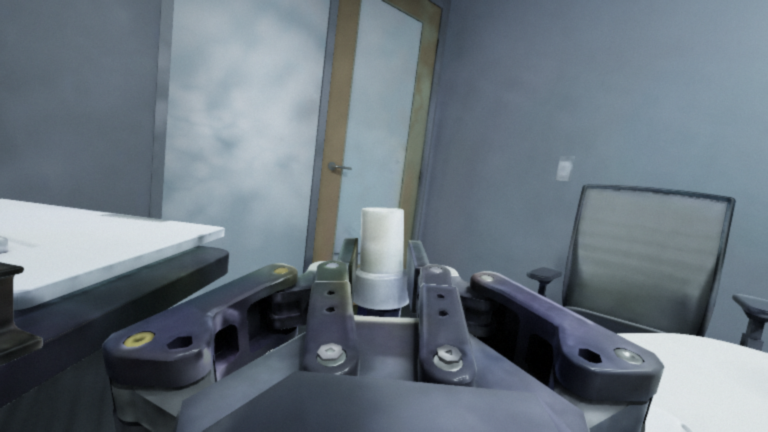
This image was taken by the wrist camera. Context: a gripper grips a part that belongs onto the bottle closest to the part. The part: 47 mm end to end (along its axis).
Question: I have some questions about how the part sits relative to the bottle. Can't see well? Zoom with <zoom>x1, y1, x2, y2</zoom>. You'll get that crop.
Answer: <zoom>310, 190, 490, 370</zoom>
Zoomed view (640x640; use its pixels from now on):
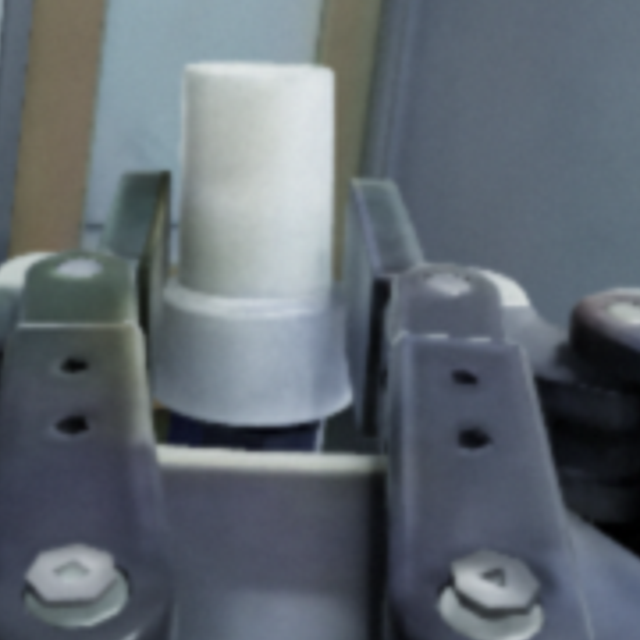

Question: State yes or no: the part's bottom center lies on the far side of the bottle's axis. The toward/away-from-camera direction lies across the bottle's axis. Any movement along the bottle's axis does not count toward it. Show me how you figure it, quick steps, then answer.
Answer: Bottom at (252, 391), bottle at (249, 407)
Gap along the axis ≈ 3.9 mm
Pushed straight on, it lands at (249, 417)
Its miss has a component of 10.5 px towards the camera
Scale that way ≈ 2.53 px/mm
Offset = 10.5 / 2.53 = 4.2 mm
Final answer: No

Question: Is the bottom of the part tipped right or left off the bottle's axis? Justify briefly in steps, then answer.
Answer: Bottom at (252, 391)
30 mm back along its center line: (256, 186)
If it were straight, that would be at (278, 188)
The difference has a component of 22.1 px left
At about 7.02 px/mm, that's 22.1 / 7.02 = 3.1 mm
Its upper end leans asin(3.1 / 30) = 6° that way, so its bottom points right
Final answer: Right

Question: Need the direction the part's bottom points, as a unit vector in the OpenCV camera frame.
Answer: [-0.02, 1.00, 0.07]

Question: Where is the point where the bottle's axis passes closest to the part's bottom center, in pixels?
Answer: (253, 381)

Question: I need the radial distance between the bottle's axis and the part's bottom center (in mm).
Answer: 4.2 mm
